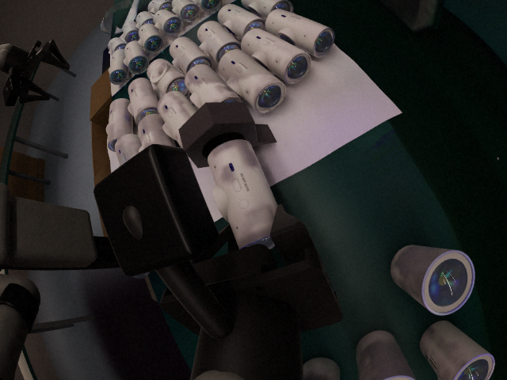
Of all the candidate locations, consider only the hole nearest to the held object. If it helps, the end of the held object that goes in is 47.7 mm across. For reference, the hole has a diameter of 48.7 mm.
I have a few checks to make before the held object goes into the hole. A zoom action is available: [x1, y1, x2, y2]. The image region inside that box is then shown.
[120, 80, 310, 270]
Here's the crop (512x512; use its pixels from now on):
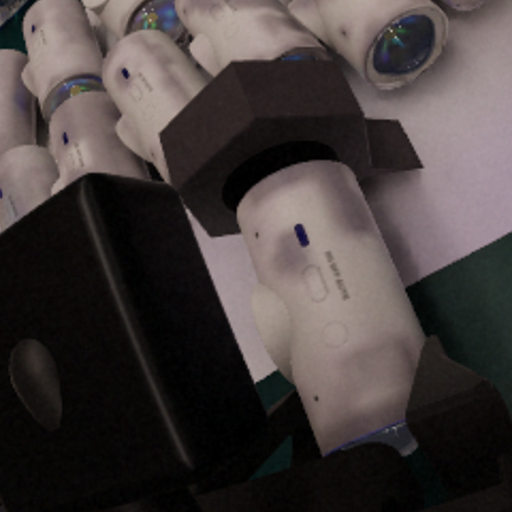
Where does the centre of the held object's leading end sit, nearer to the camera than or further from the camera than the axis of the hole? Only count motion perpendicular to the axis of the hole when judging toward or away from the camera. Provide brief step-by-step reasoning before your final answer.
Leading end at (295, 196), hole at (280, 180)
Gap along the axis ≈ 10.7 mm
Pushed straight in, it lands at (286, 174)
Its miss has a component of 3.6 px nearer to the camera
Scale that way ≈ 1.32 px/mm
Offset = 3.6 / 1.32 = 2.7 mm
Answer: Nearer
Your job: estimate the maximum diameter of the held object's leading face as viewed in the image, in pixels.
124 px
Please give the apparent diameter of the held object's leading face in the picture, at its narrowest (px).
59 px
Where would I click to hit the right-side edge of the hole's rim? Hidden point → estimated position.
(338, 157)
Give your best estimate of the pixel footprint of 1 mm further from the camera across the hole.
1.3
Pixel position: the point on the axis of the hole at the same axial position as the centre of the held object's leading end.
(289, 202)
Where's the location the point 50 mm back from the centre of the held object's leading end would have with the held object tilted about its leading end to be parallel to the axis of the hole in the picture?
(342, 311)
